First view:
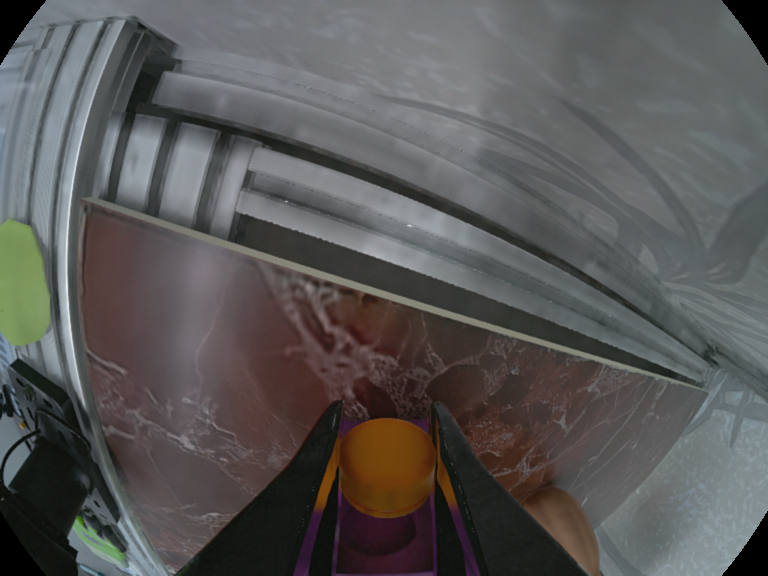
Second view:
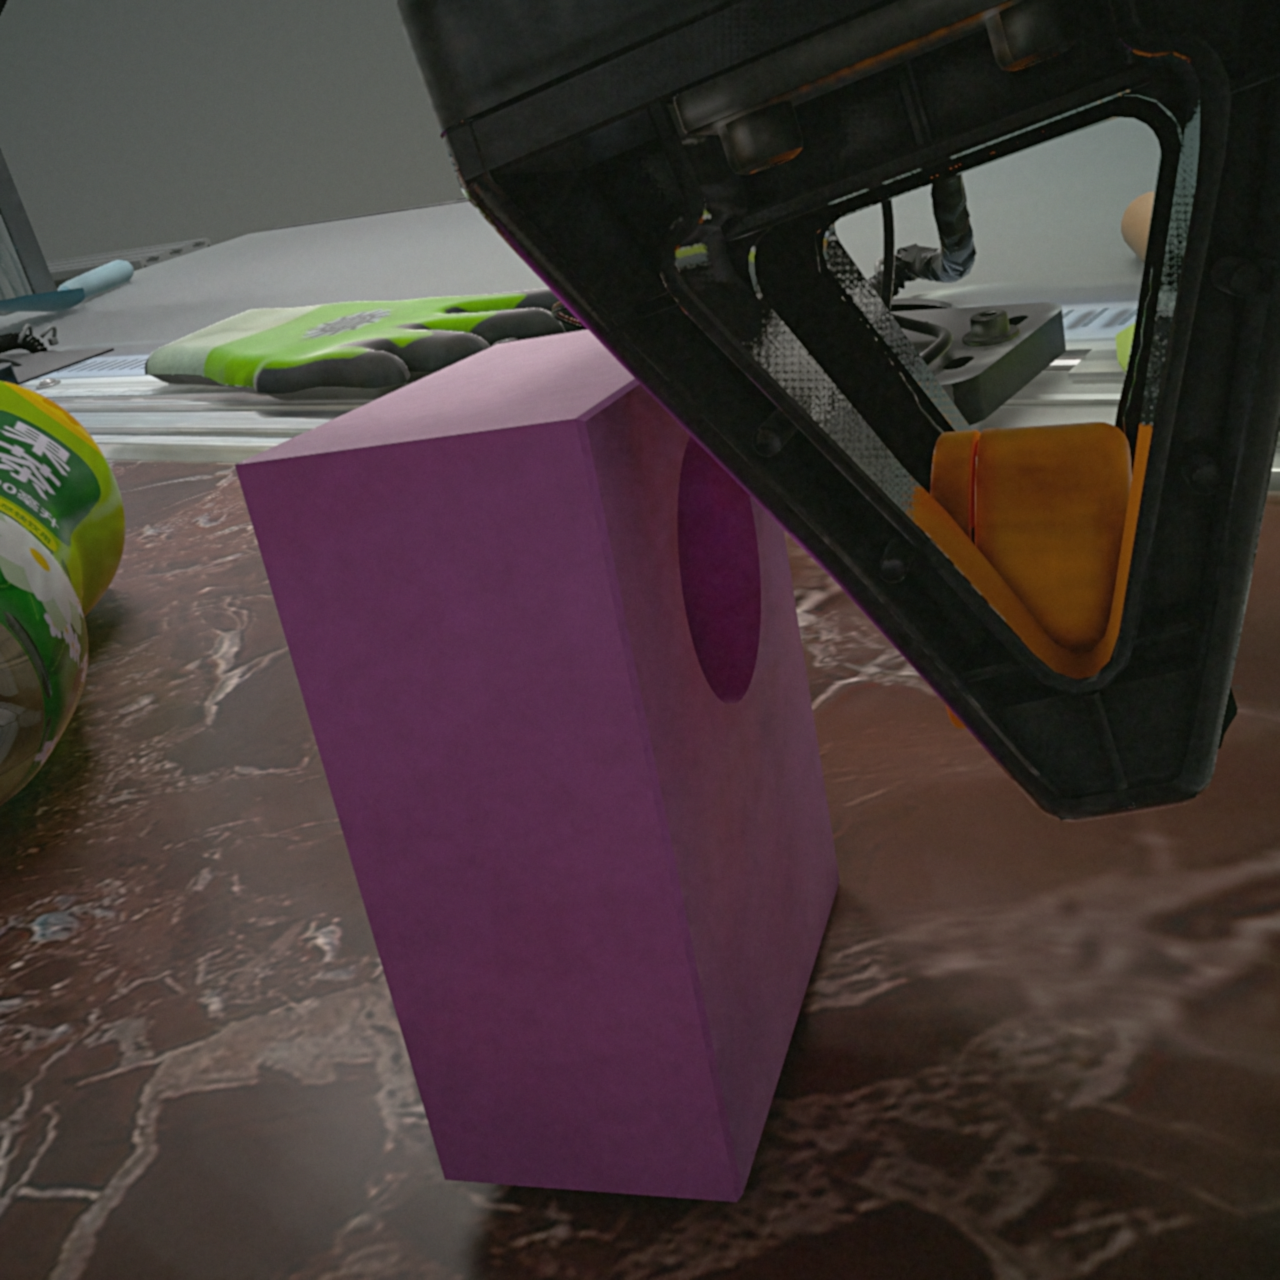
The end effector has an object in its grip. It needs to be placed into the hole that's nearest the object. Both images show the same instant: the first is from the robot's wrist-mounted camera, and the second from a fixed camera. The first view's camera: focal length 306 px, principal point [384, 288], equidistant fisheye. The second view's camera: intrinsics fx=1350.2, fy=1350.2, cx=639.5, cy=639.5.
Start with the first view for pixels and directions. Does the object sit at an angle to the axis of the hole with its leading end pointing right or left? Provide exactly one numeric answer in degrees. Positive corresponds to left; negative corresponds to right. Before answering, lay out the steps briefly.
Leading end at [386, 480]
10 mm back along its center line: [387, 463]
If it were straight, that would be at [386, 463]
The difference has a component of 0.1 px right
At about 3.21 px/mm, that's 0.1 / 3.21 = 0.0 mm
Its tail end leans asin(0.0 / 10) = 0° that way
Answer: 0
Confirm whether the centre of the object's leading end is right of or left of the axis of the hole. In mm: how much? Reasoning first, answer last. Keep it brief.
Leading end at [386, 480], hole at [377, 520]
Gap along the axis ≈ 24.7 mm
Pushed straight in, it lands at [385, 513]
Its miss has a component of 8.7 px right
Scale that way ≈ 2.61 px/mm
Offset = 8.7 / 2.61 = 3.3 mm
Answer: Right, 3.3 mm
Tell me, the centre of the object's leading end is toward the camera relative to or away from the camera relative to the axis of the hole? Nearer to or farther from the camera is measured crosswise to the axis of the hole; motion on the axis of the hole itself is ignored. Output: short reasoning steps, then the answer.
The first view: leading end at [386, 480], hole at [377, 520]
The second view: leading end at [950, 581], hole at [723, 562]
Let g be the gap along the axis, d the offset away from the first view's camera, and s the offset to the right in the first view
s ≈ 3.3 mm
In the first view it looks 14.0 mm out along the axis: 0.45 g + 0.89 d - 0.03 s = 14.0
In the second view it looks 23.1 mm out along the axis: 0.96 g + 0.07 d - 0.27 s = 23.1
Solving: g = 24.7 mm, d = 3.3 mm
Answer: Away
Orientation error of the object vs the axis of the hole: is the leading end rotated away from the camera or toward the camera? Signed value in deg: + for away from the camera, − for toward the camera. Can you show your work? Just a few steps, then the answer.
Leading end at [386, 480]
10 mm back along its center line: [387, 463]
If it were straight, that would be at [386, 463]
The difference has a component of 0.6 px away from the camera
At about 2.42 px/mm, that's 0.6 / 2.42 = 0.2 mm
Its tail end leans asin(0.2 / 10) = 1° that way, so its leading end points toward the camera
Answer: -1
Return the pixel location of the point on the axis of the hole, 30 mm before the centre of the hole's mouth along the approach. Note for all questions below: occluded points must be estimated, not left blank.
[376, 480]
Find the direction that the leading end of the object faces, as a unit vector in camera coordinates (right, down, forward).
[-0.01, 0.95, 0.31]
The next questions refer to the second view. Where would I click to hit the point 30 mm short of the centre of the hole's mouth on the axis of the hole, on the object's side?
[1001, 536]
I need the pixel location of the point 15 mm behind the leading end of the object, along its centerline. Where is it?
[1103, 572]
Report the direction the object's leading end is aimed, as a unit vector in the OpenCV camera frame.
[-0.94, 0.04, 0.34]
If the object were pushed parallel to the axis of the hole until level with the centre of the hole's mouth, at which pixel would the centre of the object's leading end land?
[720, 600]
